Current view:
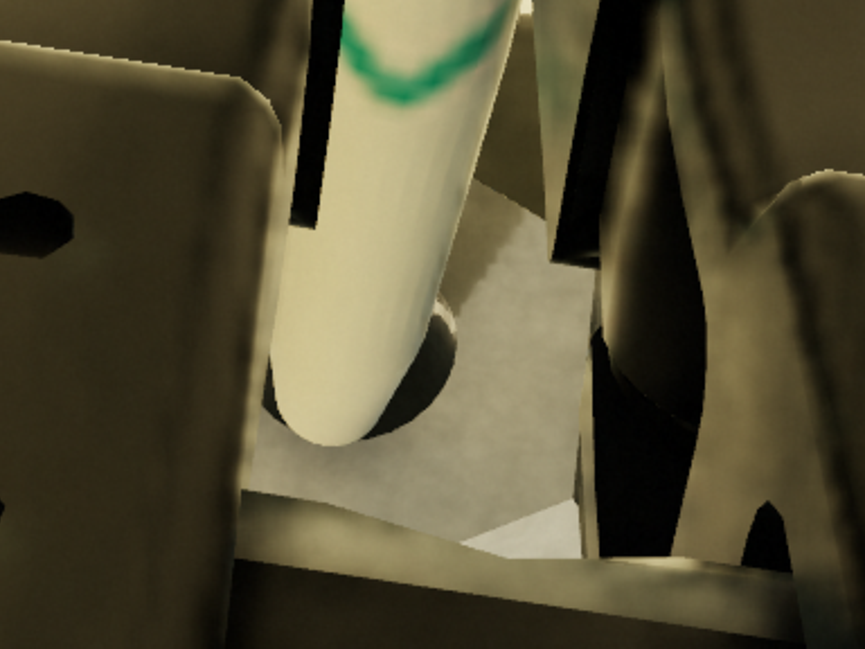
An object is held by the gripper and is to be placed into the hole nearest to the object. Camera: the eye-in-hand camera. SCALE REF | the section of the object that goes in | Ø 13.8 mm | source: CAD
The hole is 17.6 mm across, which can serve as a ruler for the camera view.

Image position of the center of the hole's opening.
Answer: (349, 343)
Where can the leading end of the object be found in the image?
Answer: (328, 397)
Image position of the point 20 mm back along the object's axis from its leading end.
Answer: (359, 245)
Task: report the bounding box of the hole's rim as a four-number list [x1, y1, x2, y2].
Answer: [243, 253, 456, 441]
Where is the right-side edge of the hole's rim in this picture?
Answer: (455, 322)
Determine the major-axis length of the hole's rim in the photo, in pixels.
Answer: 215
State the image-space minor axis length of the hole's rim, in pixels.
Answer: 186
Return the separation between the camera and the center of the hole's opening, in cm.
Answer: 17.8 cm
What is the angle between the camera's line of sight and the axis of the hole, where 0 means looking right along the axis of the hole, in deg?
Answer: 35.9
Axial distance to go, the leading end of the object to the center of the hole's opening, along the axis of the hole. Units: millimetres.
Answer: 2 mm
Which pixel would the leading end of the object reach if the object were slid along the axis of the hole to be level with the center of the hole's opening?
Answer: (331, 415)
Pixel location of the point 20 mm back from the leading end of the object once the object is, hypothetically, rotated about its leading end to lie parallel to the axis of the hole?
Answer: (298, 232)
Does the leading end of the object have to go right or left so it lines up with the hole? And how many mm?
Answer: 2 mm right
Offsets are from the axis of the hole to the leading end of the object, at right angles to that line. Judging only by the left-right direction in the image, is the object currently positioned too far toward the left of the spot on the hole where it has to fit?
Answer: Yes
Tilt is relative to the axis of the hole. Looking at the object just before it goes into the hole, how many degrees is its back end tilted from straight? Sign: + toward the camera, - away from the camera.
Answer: +5.0°
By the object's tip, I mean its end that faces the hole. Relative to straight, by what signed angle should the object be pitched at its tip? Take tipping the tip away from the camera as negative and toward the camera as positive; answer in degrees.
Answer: +5.0°
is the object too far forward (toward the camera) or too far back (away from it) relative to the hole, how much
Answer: too far forward, 6 mm
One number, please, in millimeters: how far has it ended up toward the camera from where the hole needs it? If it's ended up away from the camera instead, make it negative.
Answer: +6 mm
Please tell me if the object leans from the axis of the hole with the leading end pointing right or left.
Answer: Left
